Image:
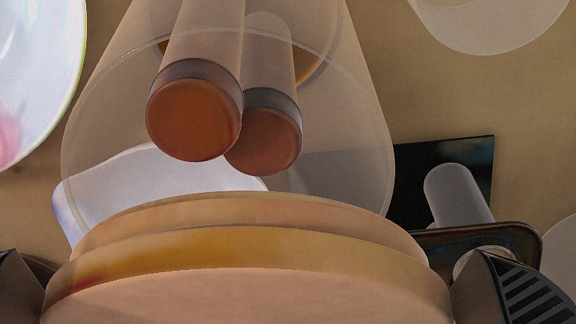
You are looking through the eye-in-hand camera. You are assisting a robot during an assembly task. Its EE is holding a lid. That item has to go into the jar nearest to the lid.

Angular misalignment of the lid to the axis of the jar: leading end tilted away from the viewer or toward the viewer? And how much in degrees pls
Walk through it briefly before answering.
Leading end at (251,271)
10 mm back along its center line: (250,307)
If it were straight, that would be at (251,297)
The difference has a component of 12.9 px away from the viewer
At about 2.86 px/mm, that's 12.9 / 2.86 = 4.5 mm
Its rear end leans asin(4.5 / 10) = 27° that way, so its leading end points toward the viewer
=> toward, 27°
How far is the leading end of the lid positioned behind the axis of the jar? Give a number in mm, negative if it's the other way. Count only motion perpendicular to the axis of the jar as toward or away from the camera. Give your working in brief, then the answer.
Leading end at (251,271), jar at (229,185)
Gap along the axis ≈ 27.0 mm
Pushed straight in, it lands at (253,211)
Its miss has a component of 25.1 px away from the viewer
Scale that way ≈ 2.73 px/mm
Offset = 25.1 / 2.73 = 9.2 mm
=> 9.2
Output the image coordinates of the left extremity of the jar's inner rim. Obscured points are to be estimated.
(65,177)
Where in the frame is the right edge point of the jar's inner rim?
(388,193)
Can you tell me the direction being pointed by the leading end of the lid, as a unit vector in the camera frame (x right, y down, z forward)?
[-0.01, -0.85, 0.52]
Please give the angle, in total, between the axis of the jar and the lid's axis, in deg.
27°
